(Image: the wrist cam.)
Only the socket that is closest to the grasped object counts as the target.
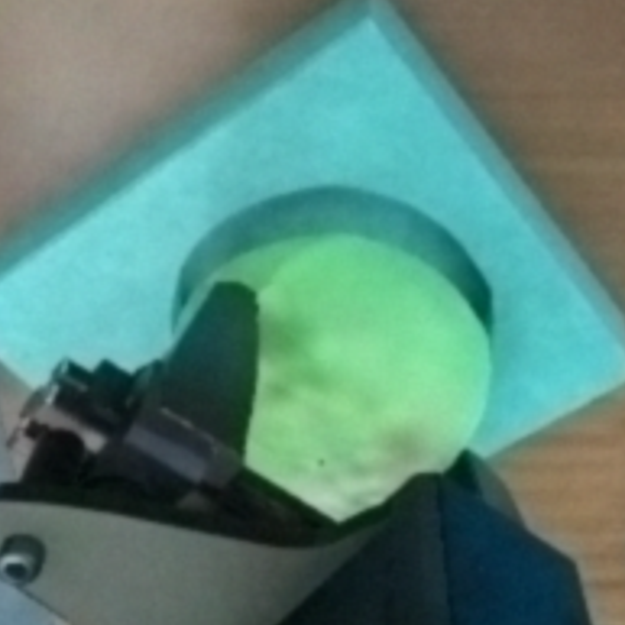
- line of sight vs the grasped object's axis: 38.0 degrees
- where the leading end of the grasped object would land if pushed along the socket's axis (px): (332, 345)
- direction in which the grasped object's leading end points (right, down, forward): [-0.02, -0.51, 0.86]

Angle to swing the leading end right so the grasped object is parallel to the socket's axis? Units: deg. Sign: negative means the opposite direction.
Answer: -1.2

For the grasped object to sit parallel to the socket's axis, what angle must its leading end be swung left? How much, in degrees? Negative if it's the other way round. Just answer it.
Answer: +1.2
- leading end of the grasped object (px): (330, 367)
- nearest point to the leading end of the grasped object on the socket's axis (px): (329, 352)

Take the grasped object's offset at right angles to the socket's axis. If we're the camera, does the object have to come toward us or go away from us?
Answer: toward us

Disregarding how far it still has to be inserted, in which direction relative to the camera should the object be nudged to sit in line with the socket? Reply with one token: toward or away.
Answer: toward
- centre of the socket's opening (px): (331, 331)
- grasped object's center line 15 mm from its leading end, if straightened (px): (326, 416)
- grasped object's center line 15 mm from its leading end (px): (324, 416)
